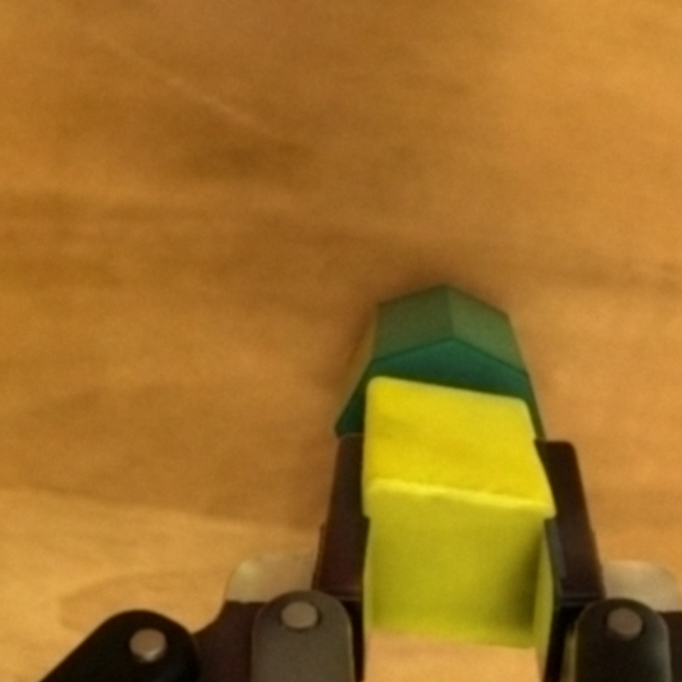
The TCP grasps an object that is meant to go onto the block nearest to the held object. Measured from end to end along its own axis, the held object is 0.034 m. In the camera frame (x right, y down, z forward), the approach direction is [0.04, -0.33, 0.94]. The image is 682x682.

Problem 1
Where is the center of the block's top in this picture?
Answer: (442, 440)

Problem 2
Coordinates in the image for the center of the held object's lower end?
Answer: (446, 457)

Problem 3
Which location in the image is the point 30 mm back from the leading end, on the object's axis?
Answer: (454, 557)

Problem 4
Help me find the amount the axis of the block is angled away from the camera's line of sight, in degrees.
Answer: 25.0 degrees

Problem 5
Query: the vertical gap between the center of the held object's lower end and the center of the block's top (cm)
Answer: 0.34 cm

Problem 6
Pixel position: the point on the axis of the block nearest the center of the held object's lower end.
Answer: (442, 447)

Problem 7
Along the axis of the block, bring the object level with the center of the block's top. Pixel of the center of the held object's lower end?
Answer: (445, 449)

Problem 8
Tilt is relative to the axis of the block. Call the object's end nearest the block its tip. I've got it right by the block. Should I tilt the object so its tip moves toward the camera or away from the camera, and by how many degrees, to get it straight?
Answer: Tip away from the camera, 5.1°

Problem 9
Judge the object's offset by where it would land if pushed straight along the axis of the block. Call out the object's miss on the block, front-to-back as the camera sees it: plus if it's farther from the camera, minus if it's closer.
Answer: +1.9 mm

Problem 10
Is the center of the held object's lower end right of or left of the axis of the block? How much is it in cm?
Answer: right, 0.05 cm
